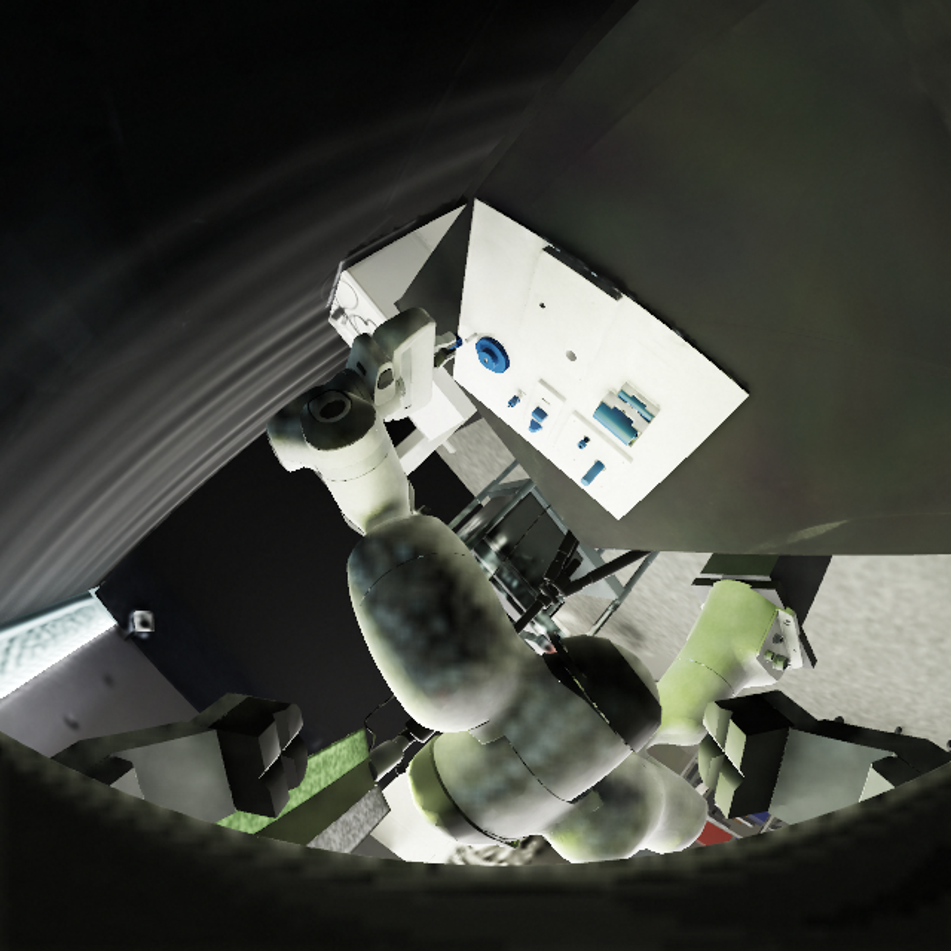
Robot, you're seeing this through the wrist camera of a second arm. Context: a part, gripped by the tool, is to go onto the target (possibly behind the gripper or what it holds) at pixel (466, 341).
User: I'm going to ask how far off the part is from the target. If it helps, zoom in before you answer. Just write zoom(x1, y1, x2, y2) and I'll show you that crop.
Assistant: zoom(380, 270, 530, 420)
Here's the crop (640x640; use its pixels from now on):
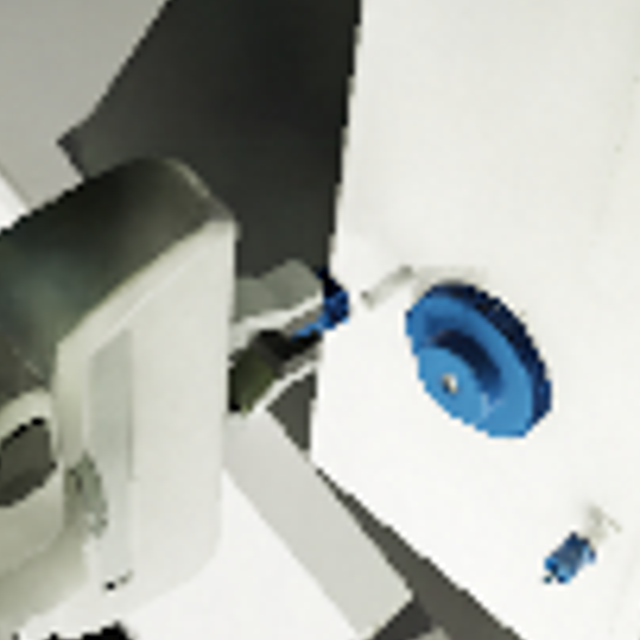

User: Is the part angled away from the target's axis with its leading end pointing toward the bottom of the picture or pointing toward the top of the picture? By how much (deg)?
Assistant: Hard to tell from this view: probably between 9° up and 20° down. A closer look or another angle would help.

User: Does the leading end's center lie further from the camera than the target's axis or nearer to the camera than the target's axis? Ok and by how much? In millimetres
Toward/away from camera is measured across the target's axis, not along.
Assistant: Can't tell exactly from this view: probably between 10.0 mm nearer and 8.0 mm further. A closer look or another angle would help.

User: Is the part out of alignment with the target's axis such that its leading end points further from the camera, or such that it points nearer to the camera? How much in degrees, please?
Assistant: Can't tell exactly from this view: somewhere between 30° nearer and 1° nearer. I'd look again from closer, or from another side.

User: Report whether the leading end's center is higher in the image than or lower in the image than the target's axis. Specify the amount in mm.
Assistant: Hard to tell from this view: probably between 14.0 mm higher and 4.0 mm higher. A closer look or another angle would help.

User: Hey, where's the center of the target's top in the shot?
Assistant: (366, 303)

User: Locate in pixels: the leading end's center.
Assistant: (335, 293)

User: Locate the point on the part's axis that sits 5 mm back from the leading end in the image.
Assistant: (324, 299)

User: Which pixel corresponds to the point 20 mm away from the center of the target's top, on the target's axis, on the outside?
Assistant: (327, 332)

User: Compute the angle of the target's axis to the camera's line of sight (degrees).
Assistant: 59°

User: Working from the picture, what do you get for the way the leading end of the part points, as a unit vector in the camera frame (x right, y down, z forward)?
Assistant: [0.78, -0.53, 0.33]

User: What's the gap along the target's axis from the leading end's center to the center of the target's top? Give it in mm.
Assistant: Hard to tell at this size: roughly 0 to 43 mm. A closer look would settle it.

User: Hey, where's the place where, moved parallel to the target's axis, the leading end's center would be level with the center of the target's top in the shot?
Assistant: (353, 280)

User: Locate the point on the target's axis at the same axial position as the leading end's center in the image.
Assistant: (348, 316)

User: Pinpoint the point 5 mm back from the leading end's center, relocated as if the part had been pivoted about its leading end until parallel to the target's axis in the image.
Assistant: (325, 301)
